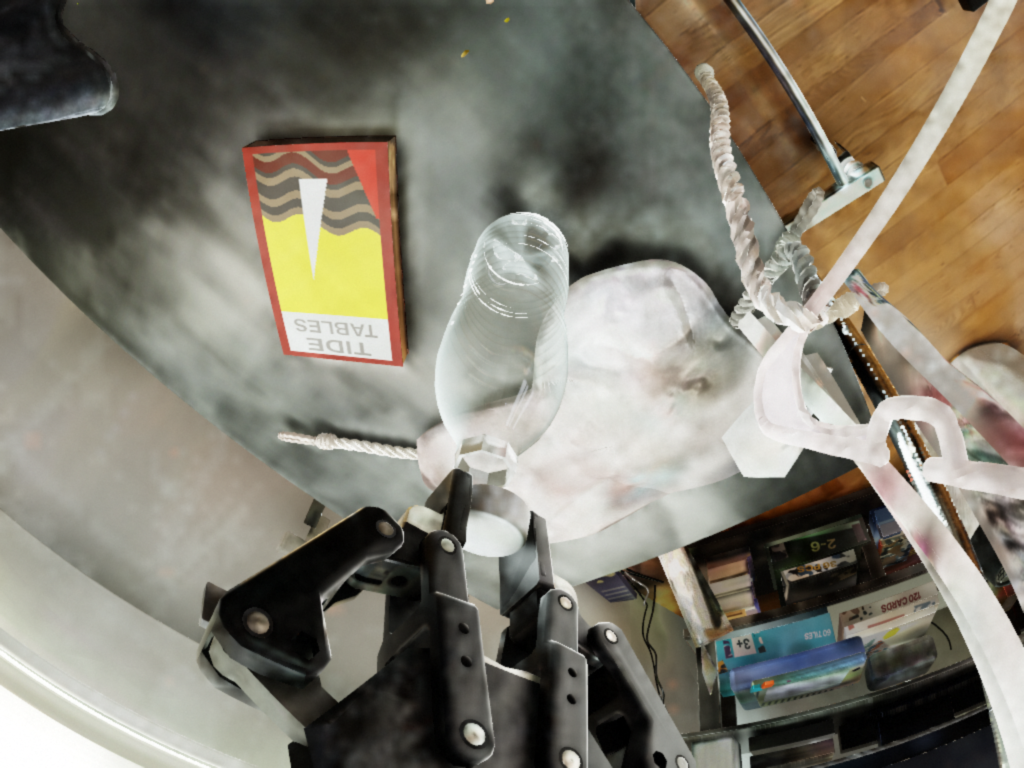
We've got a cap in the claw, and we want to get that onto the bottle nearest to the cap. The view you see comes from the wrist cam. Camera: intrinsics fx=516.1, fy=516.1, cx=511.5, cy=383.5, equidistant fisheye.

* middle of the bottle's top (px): (483, 471)
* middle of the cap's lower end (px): (490, 509)
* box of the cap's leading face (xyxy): [450, 483, 530, 532]
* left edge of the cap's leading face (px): (450, 500)
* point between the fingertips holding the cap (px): (486, 509)
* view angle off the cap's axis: 55°
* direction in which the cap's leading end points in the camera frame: [0.16, -0.63, 0.76]
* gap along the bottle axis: 18.9 mm
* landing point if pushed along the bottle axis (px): (496, 470)
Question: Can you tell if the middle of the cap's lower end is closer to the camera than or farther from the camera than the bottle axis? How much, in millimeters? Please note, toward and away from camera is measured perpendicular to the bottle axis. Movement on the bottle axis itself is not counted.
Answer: closer, 1.9 mm
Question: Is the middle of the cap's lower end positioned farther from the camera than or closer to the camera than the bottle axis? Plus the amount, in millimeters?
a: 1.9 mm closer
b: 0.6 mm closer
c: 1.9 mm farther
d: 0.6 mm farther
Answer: a
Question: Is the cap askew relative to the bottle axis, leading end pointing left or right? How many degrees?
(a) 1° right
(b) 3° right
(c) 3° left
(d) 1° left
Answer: b
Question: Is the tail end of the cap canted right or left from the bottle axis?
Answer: left
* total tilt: 3°
